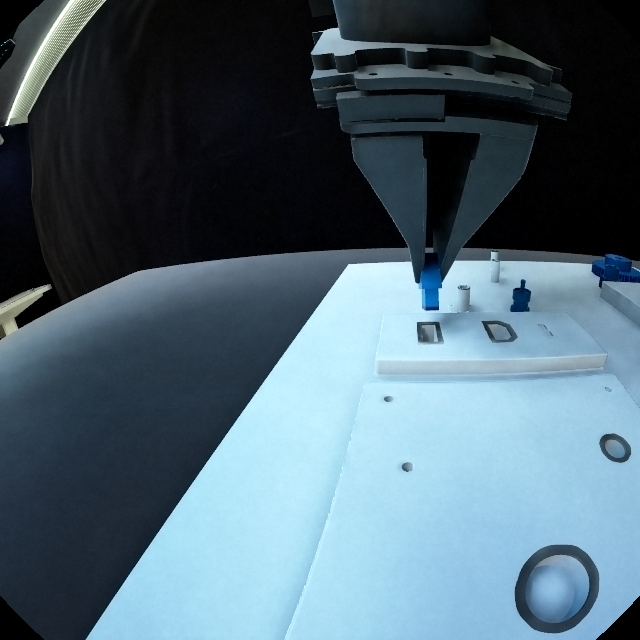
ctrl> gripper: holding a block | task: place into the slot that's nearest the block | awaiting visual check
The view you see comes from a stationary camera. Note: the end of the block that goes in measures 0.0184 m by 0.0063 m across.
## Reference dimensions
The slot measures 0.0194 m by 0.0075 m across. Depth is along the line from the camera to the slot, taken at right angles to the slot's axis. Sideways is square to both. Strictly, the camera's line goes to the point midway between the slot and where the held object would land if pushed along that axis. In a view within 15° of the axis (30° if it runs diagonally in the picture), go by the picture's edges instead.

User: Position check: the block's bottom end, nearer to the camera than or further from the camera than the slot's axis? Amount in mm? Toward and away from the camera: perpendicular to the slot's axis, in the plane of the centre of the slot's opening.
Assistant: 2.1 mm further
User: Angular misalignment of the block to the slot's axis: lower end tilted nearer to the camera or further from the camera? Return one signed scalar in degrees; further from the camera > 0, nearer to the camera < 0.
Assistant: -19
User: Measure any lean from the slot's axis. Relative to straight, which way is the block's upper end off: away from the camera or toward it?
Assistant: Its upper end is off away from the camera.
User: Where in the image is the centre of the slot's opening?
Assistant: [429, 332]
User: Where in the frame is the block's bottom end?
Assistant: [430, 309]
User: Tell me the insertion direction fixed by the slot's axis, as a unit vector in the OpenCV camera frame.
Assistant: [0.13, 0.91, 0.40]
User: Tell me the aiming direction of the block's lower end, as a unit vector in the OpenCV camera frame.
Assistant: [0.05, 0.99, 0.09]
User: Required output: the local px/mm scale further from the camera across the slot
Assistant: 0.9
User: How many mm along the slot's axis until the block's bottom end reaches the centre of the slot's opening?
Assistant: 11.3 mm
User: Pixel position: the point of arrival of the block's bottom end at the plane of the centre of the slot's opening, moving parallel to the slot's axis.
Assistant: [429, 330]
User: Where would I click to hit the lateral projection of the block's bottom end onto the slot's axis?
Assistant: [429, 310]
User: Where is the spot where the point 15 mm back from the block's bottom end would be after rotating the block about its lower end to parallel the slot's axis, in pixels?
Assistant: [430, 279]
